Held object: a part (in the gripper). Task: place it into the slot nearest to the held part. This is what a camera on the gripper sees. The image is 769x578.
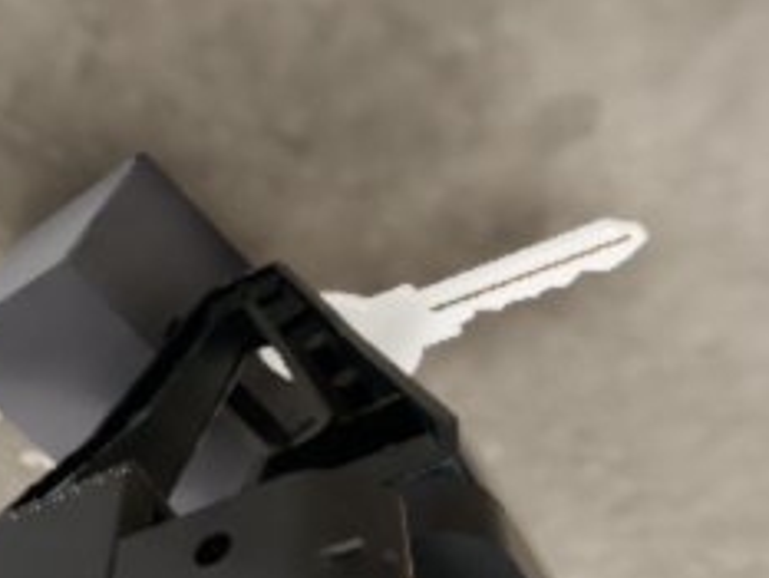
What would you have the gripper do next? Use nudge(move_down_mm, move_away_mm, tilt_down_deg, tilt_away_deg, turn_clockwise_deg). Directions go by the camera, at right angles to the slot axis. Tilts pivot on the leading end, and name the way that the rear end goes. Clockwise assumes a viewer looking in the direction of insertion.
nudge(-0.2, -7.0, -3, 0, 17)

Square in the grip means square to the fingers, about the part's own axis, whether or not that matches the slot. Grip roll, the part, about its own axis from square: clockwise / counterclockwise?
Counterclockwise

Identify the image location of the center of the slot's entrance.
(229, 389)

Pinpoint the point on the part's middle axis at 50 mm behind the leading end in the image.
(558, 261)

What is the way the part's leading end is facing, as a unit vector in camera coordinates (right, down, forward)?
[-0.69, 0.36, 0.63]

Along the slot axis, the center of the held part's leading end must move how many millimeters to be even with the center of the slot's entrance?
4.7 mm

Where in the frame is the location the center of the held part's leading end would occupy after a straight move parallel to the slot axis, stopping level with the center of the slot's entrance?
(256, 378)

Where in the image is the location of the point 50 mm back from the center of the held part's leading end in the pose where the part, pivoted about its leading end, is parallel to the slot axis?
(548, 239)
